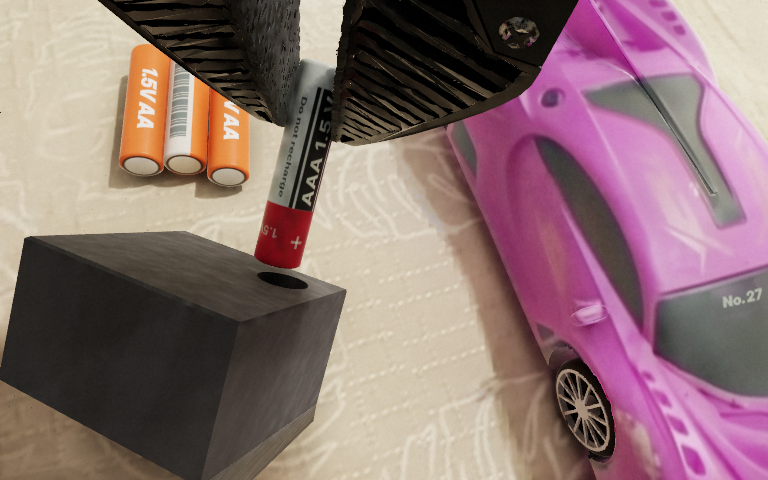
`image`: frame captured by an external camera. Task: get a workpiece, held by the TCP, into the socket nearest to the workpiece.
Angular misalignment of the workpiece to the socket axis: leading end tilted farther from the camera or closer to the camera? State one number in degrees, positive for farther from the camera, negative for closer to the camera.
1

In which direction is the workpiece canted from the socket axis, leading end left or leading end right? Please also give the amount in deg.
0 deg

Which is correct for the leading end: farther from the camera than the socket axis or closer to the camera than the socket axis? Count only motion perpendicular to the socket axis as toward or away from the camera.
Closer

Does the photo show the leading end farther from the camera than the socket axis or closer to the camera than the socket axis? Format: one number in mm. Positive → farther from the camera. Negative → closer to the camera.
-4.2
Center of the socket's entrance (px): (282, 280)
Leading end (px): (275, 266)
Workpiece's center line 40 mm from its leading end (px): (320, 85)
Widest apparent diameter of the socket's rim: 53 px
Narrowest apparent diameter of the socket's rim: 13 px
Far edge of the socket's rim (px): (284, 274)
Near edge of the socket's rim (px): (281, 287)
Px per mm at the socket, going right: 4.4
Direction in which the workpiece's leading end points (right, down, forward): [-0.26, 0.95, 0.15]
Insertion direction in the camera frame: [-0.26, 0.96, 0.13]
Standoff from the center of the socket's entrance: 3.7 mm
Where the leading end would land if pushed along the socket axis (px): (271, 282)
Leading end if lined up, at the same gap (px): (286, 265)
